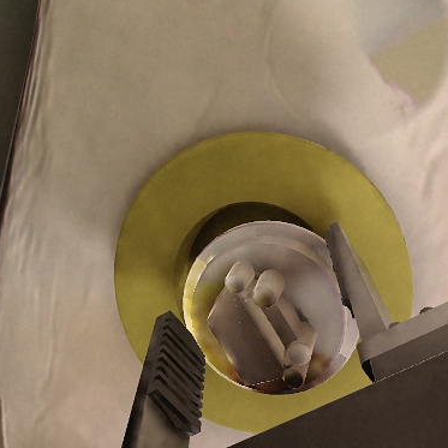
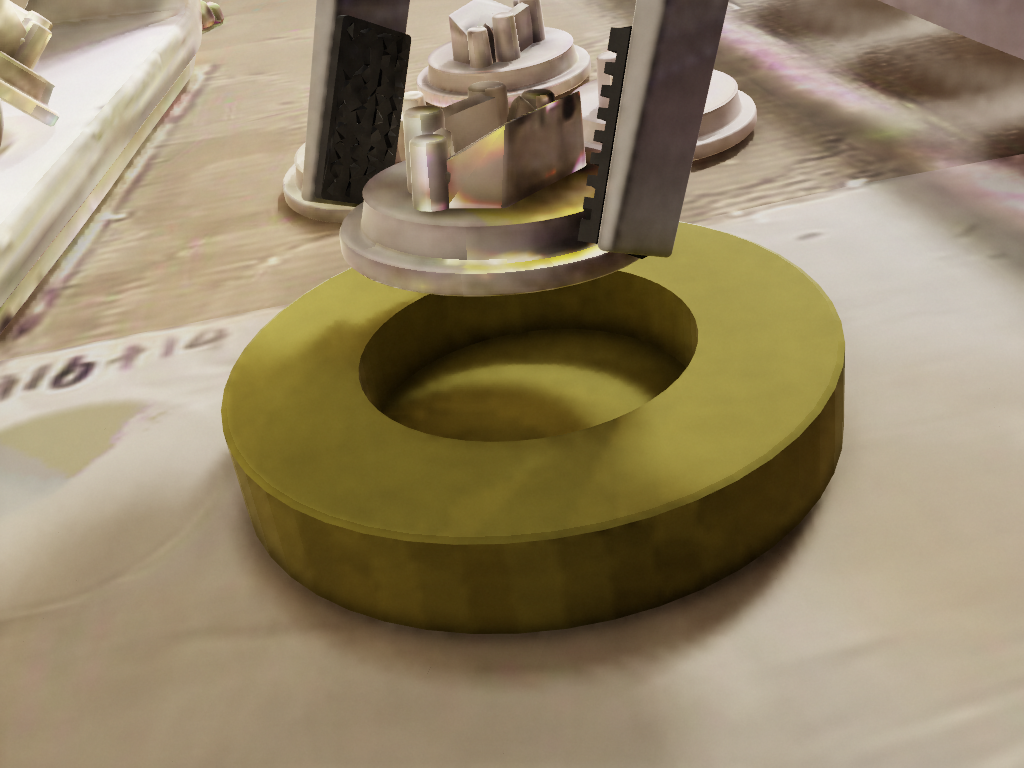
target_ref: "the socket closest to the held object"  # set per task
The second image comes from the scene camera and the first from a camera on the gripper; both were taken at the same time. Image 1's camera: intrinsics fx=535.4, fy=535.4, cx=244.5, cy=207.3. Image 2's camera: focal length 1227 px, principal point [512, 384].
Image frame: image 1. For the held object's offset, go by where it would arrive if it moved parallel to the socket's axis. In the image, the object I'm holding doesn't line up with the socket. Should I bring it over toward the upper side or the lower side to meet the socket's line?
upper
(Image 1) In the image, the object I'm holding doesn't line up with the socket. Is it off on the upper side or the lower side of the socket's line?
lower
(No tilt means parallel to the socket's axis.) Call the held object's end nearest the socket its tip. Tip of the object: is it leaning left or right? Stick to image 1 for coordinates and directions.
Left.
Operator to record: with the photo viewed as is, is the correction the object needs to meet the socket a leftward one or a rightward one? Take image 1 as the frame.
Leftward
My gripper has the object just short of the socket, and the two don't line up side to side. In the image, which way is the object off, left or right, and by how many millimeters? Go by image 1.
Right, 12.3 mm
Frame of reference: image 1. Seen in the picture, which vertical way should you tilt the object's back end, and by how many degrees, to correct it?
Up, 5°
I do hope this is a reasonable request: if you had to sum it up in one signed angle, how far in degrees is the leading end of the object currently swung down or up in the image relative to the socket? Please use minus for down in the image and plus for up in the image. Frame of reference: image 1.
+5°
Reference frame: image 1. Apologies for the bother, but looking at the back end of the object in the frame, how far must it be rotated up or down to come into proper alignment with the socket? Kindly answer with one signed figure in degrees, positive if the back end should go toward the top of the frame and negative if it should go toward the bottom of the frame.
+5°
